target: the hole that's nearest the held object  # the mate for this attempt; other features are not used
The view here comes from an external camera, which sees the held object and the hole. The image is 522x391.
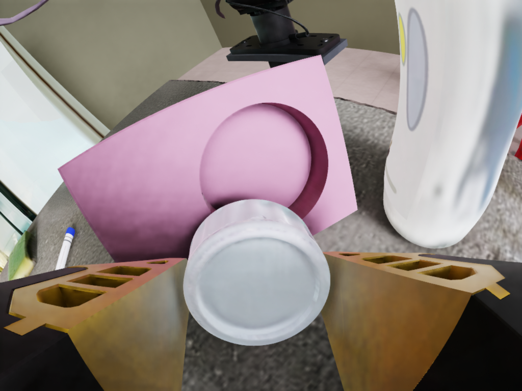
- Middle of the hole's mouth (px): [269, 173]
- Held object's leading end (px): [253, 260]
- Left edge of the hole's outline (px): [199, 179]
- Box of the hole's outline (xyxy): [199, 102, 328, 235]
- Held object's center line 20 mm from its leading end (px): [258, 290]
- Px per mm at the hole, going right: 2.6
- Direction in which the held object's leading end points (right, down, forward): [-0.10, -0.18, 0.98]
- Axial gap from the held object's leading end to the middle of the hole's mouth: 8.8 mm
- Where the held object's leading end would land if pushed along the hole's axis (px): [246, 248]
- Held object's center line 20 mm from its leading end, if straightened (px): [273, 296]
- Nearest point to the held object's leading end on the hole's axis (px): [279, 179]
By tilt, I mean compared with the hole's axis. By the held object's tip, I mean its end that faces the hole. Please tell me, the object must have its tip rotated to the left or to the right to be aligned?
To the left.
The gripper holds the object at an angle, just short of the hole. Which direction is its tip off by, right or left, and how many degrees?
Right, 13.1 degrees
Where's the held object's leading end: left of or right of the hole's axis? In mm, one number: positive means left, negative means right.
9.4
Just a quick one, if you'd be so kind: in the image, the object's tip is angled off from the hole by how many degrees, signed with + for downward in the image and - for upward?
+9.0°
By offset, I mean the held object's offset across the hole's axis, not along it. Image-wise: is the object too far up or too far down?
Too far down
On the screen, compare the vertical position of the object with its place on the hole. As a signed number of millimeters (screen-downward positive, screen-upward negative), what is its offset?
+29.6 mm
